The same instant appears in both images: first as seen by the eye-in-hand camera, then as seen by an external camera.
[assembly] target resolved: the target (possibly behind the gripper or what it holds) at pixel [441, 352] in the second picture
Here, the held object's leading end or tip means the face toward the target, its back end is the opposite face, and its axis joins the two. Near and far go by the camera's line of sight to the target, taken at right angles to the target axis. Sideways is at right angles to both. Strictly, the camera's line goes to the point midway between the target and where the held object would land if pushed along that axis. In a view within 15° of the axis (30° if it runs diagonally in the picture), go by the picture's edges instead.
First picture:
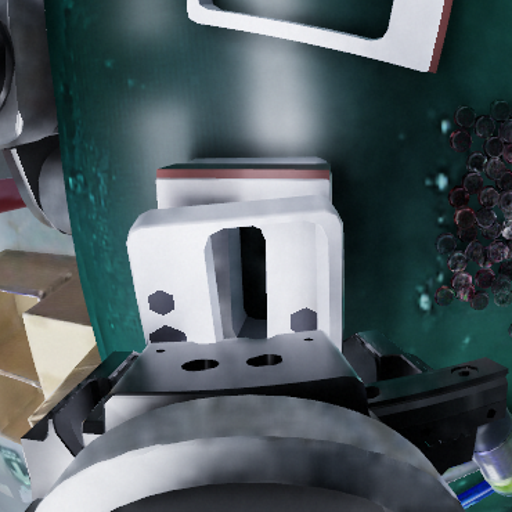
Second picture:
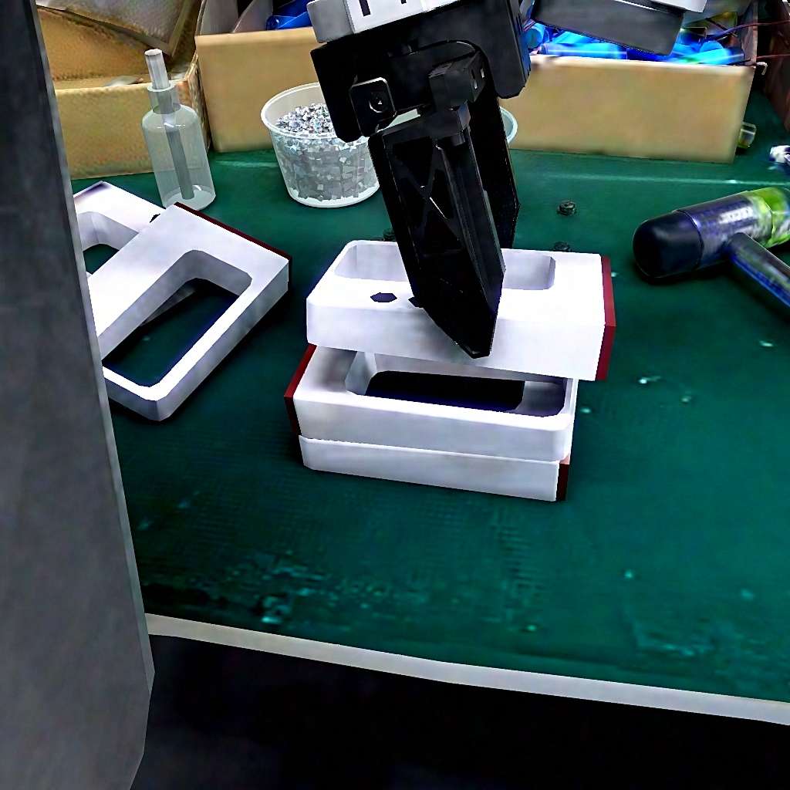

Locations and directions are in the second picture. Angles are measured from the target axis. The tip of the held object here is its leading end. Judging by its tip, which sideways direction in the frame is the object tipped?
Left

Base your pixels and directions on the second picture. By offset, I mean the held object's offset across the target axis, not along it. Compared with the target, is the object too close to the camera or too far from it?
Too far

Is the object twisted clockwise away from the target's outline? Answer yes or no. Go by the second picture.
No

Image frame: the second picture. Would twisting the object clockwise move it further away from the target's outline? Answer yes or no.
No

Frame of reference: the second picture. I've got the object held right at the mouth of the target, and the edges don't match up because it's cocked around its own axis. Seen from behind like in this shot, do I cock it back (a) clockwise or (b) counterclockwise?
a

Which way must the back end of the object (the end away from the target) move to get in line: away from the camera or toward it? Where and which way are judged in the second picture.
Toward it

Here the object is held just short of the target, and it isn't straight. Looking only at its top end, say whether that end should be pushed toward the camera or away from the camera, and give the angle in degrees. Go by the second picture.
Toward the camera, 13°

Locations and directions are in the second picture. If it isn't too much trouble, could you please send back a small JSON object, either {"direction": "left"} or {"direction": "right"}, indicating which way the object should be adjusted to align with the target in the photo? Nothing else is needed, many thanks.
{"direction": "left"}
